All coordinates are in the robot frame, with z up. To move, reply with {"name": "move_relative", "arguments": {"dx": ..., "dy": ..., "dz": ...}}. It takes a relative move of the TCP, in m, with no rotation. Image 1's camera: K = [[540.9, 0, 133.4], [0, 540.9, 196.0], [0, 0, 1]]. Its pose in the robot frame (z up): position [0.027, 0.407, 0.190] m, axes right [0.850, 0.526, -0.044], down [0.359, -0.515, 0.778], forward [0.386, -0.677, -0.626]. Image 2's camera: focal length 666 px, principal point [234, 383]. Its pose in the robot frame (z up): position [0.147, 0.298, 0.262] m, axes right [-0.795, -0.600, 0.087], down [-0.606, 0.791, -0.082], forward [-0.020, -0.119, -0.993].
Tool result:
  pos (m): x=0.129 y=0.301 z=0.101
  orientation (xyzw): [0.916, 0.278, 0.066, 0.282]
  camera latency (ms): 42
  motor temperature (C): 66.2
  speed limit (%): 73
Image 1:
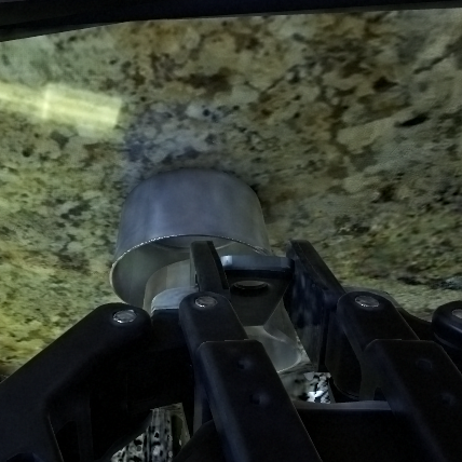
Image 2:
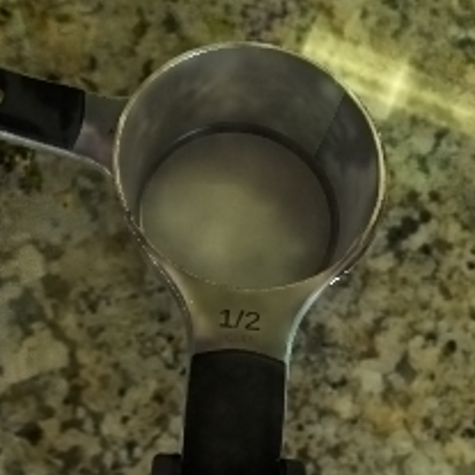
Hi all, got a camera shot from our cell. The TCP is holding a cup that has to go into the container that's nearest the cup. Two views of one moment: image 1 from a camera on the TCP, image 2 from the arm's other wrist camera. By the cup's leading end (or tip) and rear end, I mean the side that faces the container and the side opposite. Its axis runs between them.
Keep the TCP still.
{"name": "move_relative", "arguments": {"dx": 0.000, "dy": 0.000, "dz": 0.000}}

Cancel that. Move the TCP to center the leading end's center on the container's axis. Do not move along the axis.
{"name": "move_relative", "arguments": {"dx": 0.005, "dy": -0.023, "dz": 0.000}}
